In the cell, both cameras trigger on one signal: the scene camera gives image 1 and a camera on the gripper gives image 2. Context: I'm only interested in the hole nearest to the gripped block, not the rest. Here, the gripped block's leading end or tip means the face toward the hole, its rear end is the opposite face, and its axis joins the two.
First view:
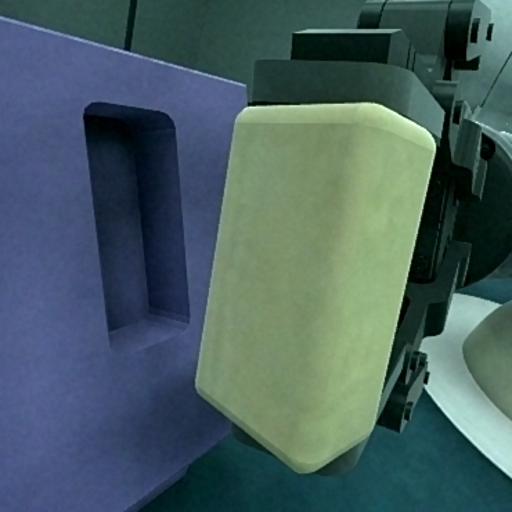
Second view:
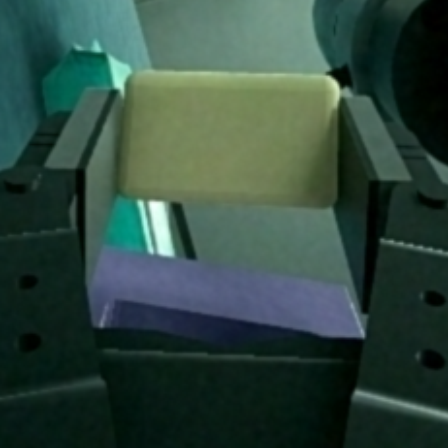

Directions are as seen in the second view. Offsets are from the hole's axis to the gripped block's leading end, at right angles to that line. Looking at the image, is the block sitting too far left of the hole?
Yes
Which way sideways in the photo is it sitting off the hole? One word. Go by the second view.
left
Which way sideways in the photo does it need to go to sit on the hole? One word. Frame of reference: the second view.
right
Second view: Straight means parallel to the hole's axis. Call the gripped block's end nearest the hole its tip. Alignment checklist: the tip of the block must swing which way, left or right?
left
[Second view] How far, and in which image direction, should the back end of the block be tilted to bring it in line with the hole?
8.9° to the right
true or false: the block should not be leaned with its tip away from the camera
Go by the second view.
false
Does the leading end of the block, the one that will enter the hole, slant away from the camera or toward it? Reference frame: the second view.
toward
